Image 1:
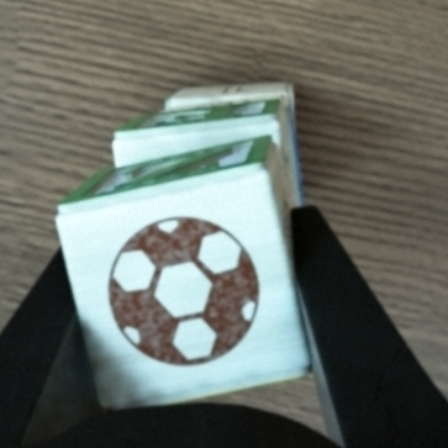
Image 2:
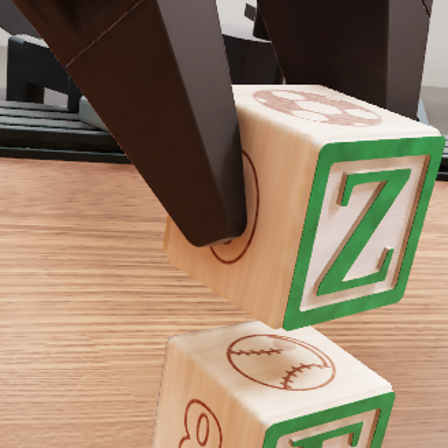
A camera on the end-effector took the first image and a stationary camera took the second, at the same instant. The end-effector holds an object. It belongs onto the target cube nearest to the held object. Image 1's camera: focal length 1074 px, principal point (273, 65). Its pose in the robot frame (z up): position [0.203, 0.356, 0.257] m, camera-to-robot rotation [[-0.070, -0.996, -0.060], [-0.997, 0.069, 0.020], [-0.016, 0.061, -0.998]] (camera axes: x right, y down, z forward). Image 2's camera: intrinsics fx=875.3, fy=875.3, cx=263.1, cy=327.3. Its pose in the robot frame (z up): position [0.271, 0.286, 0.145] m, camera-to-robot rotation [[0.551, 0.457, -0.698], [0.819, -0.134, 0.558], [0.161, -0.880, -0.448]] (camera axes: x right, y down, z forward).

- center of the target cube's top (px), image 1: (205, 207)
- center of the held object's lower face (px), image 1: (205, 241)
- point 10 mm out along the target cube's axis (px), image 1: (200, 218)
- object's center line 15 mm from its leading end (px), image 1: (195, 264)
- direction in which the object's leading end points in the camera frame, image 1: [0.04, -0.06, 1.00]
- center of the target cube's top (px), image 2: (281, 360)
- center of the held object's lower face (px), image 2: (281, 281)
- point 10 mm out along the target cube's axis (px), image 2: (291, 309)
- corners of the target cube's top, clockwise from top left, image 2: (164, 335), (294, 310), (401, 385), (265, 424)
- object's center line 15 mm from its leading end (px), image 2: (299, 197)
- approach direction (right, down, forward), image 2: [-0.16, 0.88, 0.45]
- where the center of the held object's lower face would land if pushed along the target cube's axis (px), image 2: (268, 353)
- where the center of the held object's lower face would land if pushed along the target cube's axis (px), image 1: (211, 223)
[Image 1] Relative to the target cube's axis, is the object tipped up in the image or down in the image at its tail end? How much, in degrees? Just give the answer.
0°
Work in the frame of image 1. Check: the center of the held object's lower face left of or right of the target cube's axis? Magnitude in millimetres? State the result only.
1.1 mm right
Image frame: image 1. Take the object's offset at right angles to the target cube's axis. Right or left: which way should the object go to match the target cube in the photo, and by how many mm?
Left, 1.1 mm
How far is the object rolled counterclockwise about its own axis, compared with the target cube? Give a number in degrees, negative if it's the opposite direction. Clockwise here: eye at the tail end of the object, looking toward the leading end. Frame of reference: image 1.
6
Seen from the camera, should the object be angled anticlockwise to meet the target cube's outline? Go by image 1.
No
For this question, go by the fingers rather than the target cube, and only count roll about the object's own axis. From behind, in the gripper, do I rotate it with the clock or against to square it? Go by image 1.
with
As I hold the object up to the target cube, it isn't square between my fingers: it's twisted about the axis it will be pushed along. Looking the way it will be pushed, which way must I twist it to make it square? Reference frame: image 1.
Clockwise
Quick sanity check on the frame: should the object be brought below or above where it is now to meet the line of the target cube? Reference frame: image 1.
Above
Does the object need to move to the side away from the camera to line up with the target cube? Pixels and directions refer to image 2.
No
